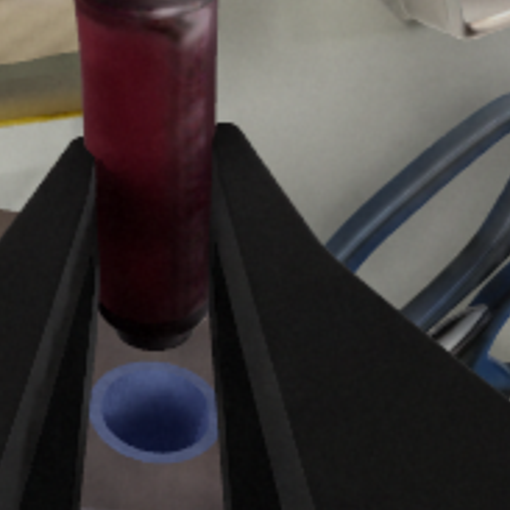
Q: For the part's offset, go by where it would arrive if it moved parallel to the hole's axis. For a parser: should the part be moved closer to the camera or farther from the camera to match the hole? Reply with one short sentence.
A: It should be moved farther from the camera.
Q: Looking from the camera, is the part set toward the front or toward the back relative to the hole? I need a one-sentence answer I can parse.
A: It is set toward the front.
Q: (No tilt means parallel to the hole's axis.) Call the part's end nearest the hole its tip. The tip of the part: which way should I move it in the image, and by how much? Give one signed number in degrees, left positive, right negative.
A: 9.0°
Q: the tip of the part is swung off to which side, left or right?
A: right
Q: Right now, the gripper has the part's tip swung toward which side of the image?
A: Right
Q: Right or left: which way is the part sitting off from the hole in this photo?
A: left
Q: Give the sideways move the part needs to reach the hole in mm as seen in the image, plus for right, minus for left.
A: +3.3 mm
